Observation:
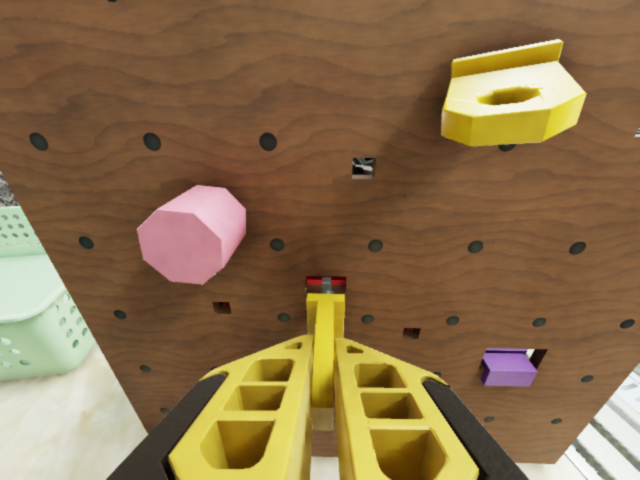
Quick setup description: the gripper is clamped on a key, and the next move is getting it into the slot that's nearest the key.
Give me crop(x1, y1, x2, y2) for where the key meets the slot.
crop(240, 270, 420, 450)
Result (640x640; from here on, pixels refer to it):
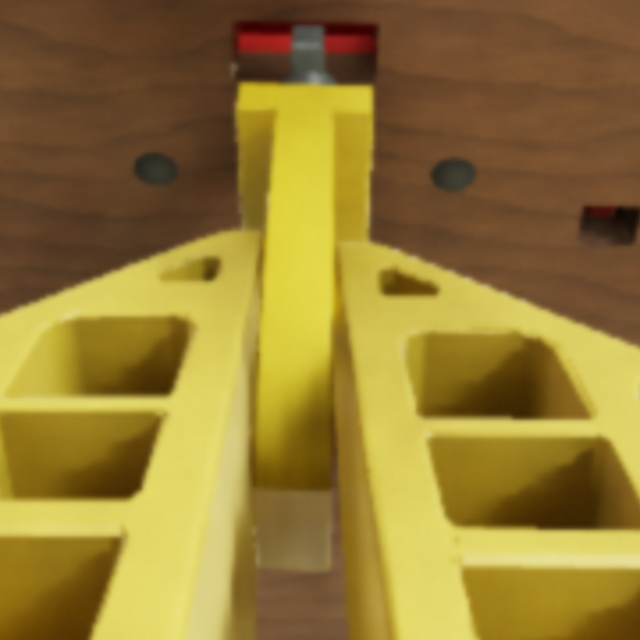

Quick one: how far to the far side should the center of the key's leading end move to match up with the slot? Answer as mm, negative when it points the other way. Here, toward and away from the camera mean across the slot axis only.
-2.7

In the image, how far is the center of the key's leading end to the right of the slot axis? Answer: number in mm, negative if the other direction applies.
0.4

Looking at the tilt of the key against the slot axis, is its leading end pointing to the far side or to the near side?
Near side
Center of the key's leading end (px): (308, 74)
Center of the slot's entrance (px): (305, 52)
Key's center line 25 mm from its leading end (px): (302, 238)
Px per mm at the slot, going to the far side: 6.4
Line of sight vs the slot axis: 38°
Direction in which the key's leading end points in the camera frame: [0.04, -0.51, 0.86]
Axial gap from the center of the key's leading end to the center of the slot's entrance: 1.1 mm
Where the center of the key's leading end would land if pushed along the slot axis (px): (308, 69)
